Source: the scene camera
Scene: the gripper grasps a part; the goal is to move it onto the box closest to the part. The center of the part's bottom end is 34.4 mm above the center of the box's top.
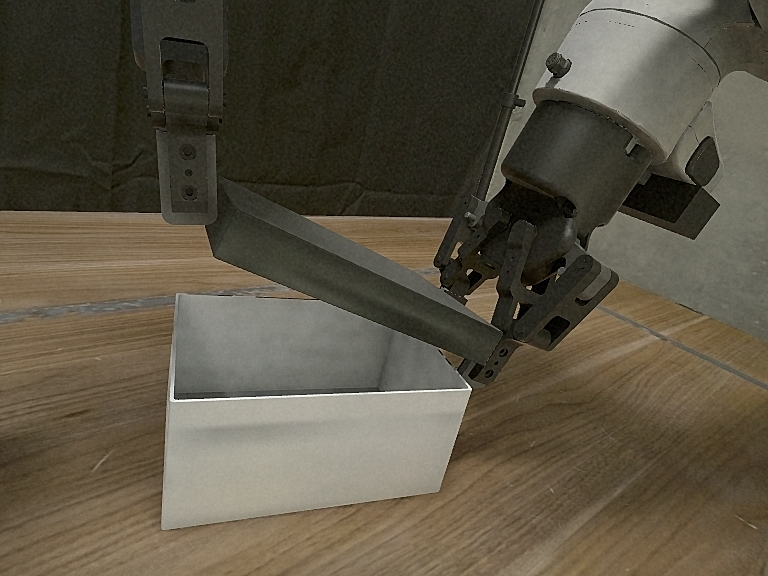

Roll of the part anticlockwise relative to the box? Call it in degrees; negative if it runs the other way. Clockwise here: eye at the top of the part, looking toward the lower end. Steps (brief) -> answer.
Across its lower end, its midline runs from [203, 226] to [437, 326]
Matched to the box, that would run from [203, 225] to [438, 326]
So it's rolled about 1° anticlockwise
So: 1

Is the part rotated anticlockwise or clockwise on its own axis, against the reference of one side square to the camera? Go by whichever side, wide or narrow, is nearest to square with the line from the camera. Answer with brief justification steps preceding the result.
Across its lower end, its midline runs from [203, 226] to [437, 326]
Square to the camera, that would run from [213, 218] to [455, 345]
So it's rolled about 25° anticlockwise
So: Anticlockwise

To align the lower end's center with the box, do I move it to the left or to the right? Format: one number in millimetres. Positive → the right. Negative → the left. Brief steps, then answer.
Lower end at [337, 283], box at [317, 338]
Gap along the axis ≈ 34.4 mm
Pushed straight on, it lands at [327, 334]
Its miss has a component of 9.0 px to the right
Scale that way ≈ 1.65 px/mm
Offset = 9.0 / 1.65 = 5.5 mm
So: -5.5

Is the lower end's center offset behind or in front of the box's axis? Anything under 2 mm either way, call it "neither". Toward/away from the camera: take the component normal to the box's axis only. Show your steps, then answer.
Lower end at [337, 283], box at [317, 338]
Gap along the axis ≈ 34.4 mm
Pushed straight on, it lands at [327, 334]
Its miss has a component of 6.7 px away from the viewer
Scale that way ≈ 0.8 px/mm
Offset = 6.7 / 0.8 = 8.4 mm
So: Behind

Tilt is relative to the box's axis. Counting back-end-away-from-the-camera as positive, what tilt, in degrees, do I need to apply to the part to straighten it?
-12 degrees

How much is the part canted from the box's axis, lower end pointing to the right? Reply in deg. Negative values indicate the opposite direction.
-16

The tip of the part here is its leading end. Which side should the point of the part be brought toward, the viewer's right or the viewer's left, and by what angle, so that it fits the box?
The viewer's right, 16°
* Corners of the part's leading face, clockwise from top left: [198, 205], [402, 296], [485, 366], [212, 257]
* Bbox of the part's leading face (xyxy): [198, 205, 485, 366]
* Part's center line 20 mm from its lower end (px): [353, 253]
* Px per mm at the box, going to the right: 1.7
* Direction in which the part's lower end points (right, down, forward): [-0.47, 0.87, 0.13]
